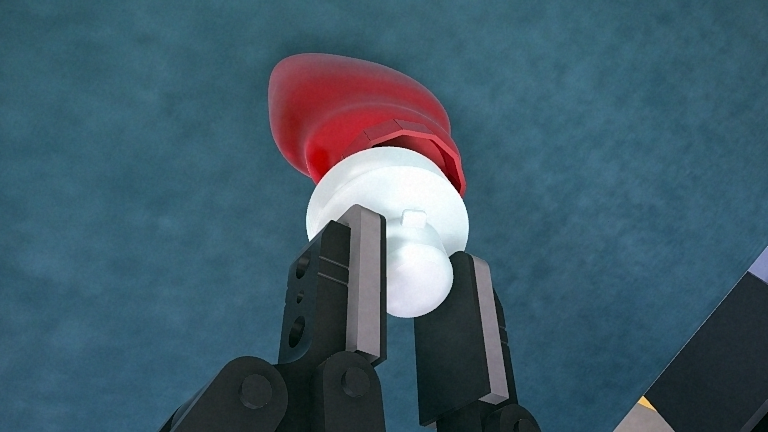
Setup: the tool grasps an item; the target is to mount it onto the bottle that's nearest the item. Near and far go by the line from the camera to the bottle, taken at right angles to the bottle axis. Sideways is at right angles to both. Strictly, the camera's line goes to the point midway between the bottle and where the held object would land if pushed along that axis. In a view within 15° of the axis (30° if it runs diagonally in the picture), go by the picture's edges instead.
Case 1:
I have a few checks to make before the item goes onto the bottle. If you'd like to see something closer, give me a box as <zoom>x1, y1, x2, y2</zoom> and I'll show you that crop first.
<zoom>200, 40, 530, 370</zoom>
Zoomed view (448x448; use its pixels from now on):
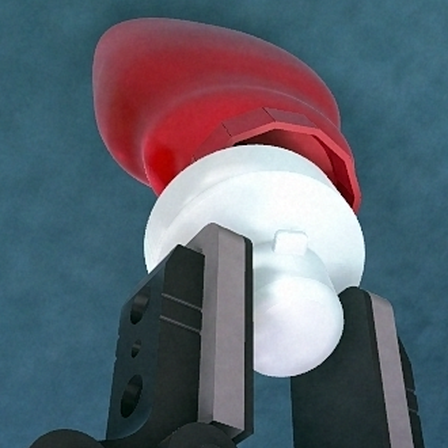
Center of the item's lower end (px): (245, 238)
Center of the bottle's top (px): (277, 206)
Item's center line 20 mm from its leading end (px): (269, 288)
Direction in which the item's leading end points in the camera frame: [-0.23, -0.46, 0.86]
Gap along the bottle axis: 4 mm
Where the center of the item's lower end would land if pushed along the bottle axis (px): (242, 231)
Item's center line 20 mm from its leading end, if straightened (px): (264, 279)
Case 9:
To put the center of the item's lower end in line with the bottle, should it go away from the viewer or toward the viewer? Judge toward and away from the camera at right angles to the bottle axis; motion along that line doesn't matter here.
Toward
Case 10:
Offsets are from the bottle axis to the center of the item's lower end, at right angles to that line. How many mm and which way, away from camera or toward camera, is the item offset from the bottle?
1 mm away from the camera.
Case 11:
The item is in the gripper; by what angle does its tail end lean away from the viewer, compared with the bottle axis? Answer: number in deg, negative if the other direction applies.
7
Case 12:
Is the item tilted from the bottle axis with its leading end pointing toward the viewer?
Yes
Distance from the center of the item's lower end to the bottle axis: 9 mm
